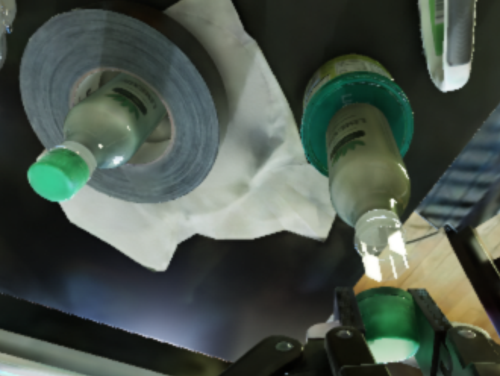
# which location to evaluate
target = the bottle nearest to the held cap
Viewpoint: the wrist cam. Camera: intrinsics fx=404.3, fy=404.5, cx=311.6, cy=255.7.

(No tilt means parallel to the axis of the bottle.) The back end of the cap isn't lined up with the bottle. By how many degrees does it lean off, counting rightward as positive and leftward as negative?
-3°
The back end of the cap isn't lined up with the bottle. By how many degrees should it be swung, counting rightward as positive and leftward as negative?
+3°
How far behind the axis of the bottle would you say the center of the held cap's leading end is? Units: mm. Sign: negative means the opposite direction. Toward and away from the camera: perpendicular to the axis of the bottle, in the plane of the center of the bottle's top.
-2
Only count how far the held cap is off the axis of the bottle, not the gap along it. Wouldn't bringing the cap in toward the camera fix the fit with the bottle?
No
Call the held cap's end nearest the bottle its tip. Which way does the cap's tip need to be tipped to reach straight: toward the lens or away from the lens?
Away from the lens, by 15°.
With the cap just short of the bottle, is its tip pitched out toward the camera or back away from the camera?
Out toward the camera
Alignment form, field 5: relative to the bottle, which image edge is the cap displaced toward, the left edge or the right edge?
Left edge
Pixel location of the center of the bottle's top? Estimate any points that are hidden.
x=385, y=265
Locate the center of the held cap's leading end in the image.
x=381, y=302
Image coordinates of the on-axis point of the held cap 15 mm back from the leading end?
x=385, y=337
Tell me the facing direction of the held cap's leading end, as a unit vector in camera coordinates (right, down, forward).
[0.00, -0.80, 0.60]
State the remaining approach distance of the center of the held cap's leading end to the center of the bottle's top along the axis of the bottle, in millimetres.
25 mm
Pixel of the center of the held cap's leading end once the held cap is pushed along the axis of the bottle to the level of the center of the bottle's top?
x=374, y=263
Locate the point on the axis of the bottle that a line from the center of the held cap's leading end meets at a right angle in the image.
x=394, y=304
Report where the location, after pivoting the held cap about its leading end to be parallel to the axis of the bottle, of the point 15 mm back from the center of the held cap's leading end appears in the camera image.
x=386, y=331
